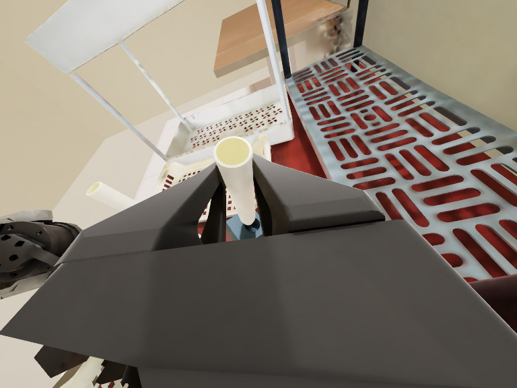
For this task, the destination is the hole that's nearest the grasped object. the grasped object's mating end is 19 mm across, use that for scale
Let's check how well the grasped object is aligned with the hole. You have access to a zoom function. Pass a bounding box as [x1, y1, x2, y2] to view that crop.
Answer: [200, 160, 300, 260]
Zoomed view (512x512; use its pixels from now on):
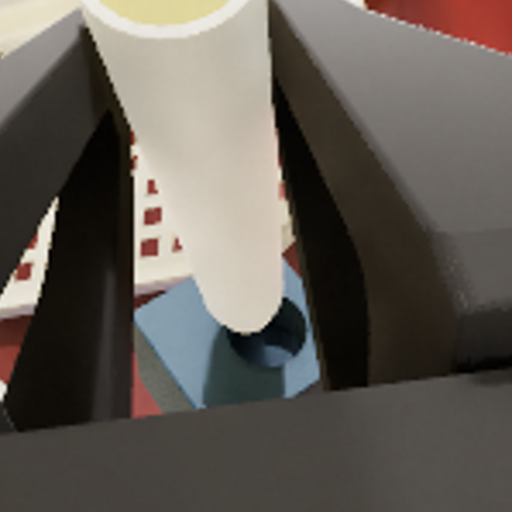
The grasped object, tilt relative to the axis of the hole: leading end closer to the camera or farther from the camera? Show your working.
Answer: Leading end at [246, 304]
50 mm back along its center line: [233, 243]
If it were straight, that would be at [253, 189]
The difference has a component of 51.2 px closer to the camera
At about 4.08 px/mm, that's 51.2 / 4.08 = 12.5 mm
Its rear end leans asin(12.5 / 50) = 14° that way, so its leading end points farther from the camera
Final answer: Farther
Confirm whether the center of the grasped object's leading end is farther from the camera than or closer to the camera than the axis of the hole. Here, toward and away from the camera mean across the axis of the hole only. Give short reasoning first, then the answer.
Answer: Leading end at [246, 304], hole at [267, 328]
Gap along the axis ≈ 4.1 mm
Pushed straight in, it lands at [246, 311]
Its miss has a component of 15.1 px farther from the camera
Scale that way ≈ 3.52 px/mm
Offset = 15.1 / 3.52 = 4.3 mm
Final answer: Farther
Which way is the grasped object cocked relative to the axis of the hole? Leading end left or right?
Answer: Right
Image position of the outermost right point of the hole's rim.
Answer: [307, 331]
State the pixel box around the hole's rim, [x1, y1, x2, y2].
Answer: [226, 292, 307, 366]
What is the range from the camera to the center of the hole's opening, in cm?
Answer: 21.9 cm
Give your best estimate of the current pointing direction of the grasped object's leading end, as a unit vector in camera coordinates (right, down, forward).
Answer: [0.00, 0.39, 0.92]
